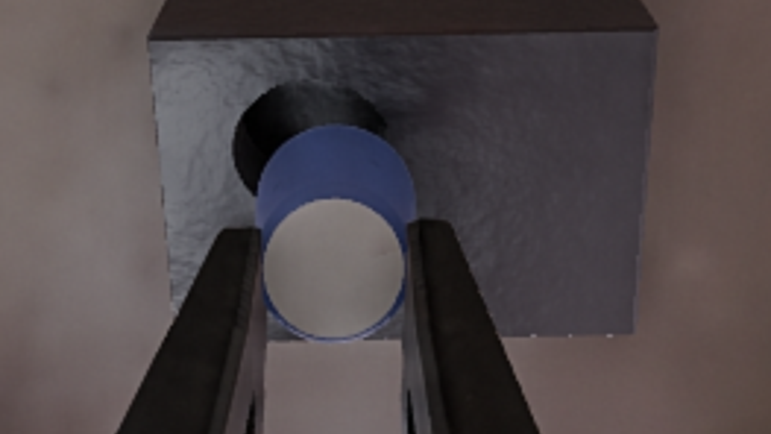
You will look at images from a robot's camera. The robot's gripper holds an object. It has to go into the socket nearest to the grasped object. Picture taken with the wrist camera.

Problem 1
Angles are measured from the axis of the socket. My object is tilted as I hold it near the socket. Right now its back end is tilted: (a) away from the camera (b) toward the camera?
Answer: b

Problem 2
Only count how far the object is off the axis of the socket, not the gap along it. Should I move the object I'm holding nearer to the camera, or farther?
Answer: I should move it nearer.

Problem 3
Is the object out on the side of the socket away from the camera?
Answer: Yes

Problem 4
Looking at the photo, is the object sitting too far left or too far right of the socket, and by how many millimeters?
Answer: Too far right, 3.6 mm

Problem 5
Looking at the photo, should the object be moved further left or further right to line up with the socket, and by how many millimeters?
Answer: Further left, 3.6 mm
